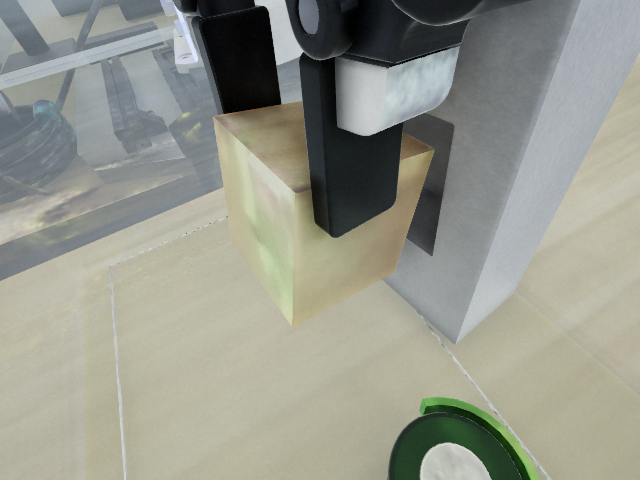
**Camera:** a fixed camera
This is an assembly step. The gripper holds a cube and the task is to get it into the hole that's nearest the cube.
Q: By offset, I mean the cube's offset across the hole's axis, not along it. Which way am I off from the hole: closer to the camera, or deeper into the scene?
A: Deeper into the scene.

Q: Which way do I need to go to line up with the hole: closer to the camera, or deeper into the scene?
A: Closer to the camera.

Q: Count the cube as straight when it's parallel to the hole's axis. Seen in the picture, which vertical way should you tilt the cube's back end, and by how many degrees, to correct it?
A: Down, 9°

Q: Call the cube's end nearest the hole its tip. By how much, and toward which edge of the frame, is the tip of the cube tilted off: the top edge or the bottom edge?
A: 9° toward the bottom edge

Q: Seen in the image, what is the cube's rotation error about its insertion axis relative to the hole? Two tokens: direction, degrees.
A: clockwise 3

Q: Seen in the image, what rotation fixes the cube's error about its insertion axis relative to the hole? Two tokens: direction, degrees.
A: anticlockwise 3

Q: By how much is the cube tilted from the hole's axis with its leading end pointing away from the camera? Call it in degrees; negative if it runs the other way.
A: 10

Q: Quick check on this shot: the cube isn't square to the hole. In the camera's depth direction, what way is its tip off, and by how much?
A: Away from the camera, 10°

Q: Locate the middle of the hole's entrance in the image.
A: (386, 170)

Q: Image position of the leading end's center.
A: (365, 186)

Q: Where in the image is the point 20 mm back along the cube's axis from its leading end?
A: (322, 201)

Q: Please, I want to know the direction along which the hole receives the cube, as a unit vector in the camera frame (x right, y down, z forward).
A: [0.81, -0.50, 0.30]

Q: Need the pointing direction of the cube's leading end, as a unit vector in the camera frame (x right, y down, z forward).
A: [0.82, -0.34, 0.46]

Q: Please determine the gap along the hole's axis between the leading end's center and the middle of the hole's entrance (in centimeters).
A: 0.60 cm

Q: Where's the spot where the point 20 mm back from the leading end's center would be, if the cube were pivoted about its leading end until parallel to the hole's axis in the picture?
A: (323, 211)

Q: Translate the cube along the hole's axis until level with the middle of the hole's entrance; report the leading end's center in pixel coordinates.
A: (377, 179)
